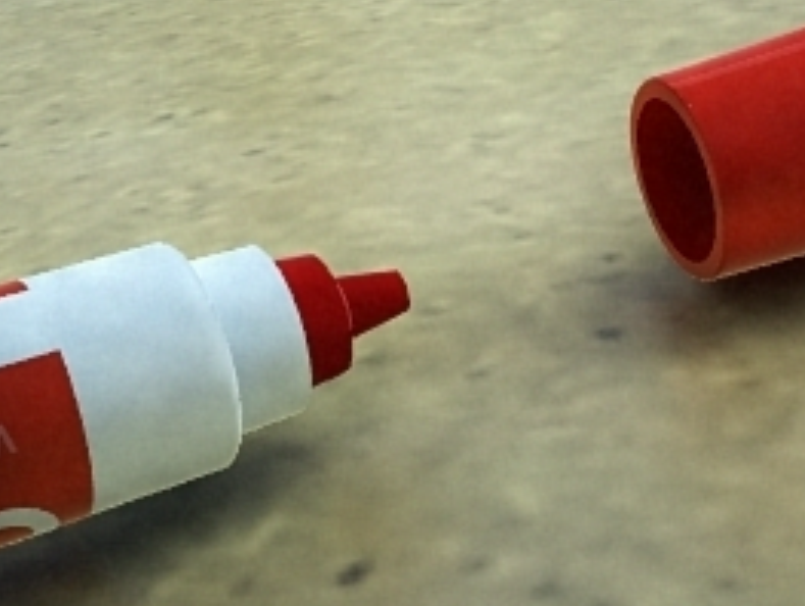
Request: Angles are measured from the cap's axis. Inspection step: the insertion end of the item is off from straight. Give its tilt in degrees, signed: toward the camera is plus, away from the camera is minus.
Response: -9°
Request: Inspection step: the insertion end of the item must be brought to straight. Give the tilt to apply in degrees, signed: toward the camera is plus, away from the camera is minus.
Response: 9°
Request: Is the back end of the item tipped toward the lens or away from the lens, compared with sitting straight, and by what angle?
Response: Toward the lens, 9°
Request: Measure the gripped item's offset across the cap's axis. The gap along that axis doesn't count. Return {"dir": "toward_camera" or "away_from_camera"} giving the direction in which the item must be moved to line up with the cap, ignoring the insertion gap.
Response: {"dir": "away_from_camera"}
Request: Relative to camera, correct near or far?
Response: Far
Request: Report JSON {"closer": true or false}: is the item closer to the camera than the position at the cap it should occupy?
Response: {"closer": true}
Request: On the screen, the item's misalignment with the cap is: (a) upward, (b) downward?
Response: (b) downward
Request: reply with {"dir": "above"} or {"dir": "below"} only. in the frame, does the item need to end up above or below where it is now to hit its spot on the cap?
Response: {"dir": "above"}
